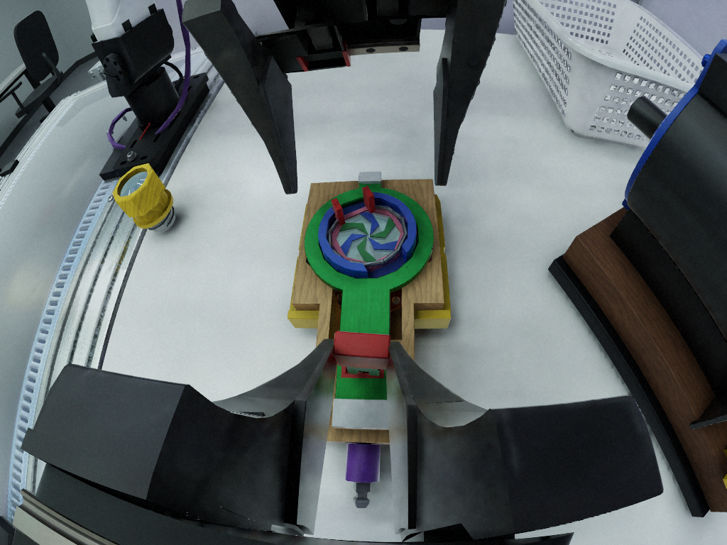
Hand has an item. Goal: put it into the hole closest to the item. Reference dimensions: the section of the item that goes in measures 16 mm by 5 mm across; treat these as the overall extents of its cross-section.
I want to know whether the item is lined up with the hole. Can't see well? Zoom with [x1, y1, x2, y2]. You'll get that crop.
[320, 320, 420, 420]
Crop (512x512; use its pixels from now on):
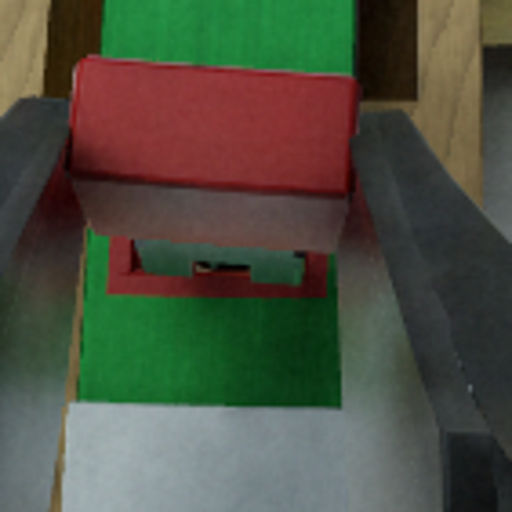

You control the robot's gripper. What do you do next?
Swing the item's back end 4° left, pivoting on its bottom. Twist it 3° counterclockwise, as seen from its back end. Move the item 1 mm left and 3 mm up in the image. Then slide it straight in.

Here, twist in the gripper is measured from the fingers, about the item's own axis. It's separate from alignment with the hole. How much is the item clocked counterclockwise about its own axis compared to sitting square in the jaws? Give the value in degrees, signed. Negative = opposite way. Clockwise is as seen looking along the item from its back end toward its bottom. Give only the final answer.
-2

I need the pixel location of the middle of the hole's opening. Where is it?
(218,241)

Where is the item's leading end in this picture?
(224,263)

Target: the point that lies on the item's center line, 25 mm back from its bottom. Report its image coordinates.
(220,207)

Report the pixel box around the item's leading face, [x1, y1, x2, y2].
[153, 242, 295, 284]

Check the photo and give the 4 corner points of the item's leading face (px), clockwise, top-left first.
(156,242), (295,253), (293,284), (153,274)

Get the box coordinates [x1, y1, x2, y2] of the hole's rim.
[133, 210, 303, 273]

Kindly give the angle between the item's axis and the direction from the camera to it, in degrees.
12

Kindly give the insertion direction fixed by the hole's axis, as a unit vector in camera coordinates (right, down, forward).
[0.09, 0.49, 0.87]

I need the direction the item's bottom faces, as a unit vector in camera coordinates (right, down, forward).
[0.02, 0.47, 0.88]

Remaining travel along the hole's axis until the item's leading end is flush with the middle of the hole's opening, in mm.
3 mm

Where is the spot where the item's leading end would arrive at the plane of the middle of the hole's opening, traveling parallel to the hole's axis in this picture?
(226,269)

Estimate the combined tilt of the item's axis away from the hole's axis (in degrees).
5
